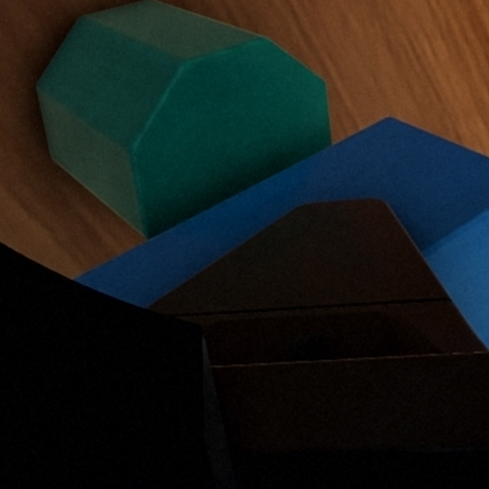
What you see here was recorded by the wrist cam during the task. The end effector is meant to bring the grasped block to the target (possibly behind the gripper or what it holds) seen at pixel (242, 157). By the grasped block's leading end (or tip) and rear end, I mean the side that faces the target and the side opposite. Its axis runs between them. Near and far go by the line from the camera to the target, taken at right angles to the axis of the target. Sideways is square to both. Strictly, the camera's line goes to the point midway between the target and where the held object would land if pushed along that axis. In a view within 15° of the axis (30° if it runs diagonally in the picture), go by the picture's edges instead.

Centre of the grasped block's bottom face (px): (247, 279)
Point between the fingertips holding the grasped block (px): (347, 304)
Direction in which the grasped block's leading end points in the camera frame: [-0.57, -0.22, 0.79]
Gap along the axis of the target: 11.5 mm
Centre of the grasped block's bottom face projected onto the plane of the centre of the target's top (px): (207, 249)
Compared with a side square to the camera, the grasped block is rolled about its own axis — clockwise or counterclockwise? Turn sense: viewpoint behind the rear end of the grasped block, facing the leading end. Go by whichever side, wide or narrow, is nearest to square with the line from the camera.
Clockwise
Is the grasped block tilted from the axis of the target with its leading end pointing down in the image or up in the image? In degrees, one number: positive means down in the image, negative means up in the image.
-1
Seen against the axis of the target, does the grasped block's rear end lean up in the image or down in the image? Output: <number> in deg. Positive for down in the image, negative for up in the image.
1
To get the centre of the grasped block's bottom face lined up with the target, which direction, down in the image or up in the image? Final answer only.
Up
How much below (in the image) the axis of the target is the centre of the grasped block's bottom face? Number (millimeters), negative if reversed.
14.4
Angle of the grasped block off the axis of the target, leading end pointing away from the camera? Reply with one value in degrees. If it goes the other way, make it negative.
-1
